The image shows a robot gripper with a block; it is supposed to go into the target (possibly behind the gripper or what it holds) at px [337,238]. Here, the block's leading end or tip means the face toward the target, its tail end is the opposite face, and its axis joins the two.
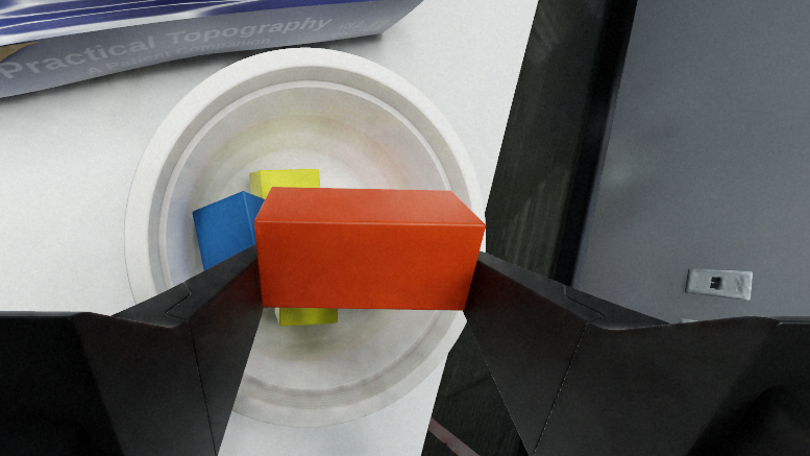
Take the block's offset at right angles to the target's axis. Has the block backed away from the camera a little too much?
No
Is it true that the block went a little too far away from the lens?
No
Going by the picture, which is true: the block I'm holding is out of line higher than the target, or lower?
higher
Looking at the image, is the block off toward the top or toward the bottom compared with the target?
It's off toward the top of the image.
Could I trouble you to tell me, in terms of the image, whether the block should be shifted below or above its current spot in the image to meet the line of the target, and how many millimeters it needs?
Below, 3 mm
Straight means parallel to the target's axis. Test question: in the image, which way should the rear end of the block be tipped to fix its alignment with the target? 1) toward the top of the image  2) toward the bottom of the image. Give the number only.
1
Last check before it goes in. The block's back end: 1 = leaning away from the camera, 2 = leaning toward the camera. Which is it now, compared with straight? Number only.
2
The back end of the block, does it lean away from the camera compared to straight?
No
